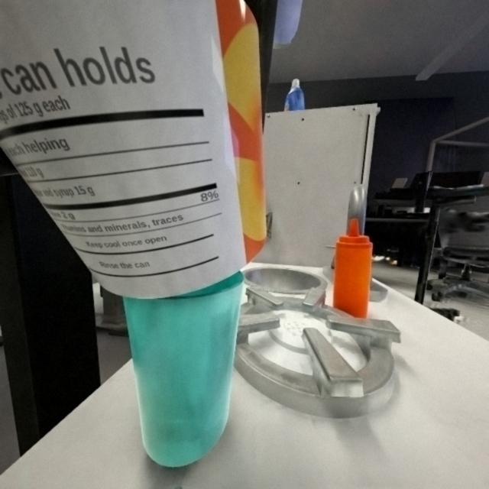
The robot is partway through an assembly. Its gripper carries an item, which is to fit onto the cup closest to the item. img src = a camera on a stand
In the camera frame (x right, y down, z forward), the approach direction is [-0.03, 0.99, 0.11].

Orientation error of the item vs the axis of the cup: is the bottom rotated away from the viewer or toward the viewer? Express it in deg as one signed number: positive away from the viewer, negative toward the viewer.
22
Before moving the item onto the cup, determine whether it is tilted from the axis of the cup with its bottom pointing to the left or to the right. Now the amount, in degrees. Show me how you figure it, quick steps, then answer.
Bottom at [189, 240]
50 mm back along its center line: [142, 84]
If it were straight, that would be at [189, 114]
The difference has a component of 41.9 px to the left
At about 3.31 px/mm, that's 41.9 / 3.31 = 12.7 mm
Its top leans asin(12.7 / 50) = 15° that way, so its bottom points to the right
Answer: right, 15°
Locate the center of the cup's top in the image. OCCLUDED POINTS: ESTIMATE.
[188, 274]
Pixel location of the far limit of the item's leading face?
[184, 216]
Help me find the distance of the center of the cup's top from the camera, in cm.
8.0 cm
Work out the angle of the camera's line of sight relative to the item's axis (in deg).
64°
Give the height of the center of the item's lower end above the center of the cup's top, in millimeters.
15.0 mm
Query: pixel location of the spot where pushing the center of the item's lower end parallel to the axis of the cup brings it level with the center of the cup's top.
[189, 274]
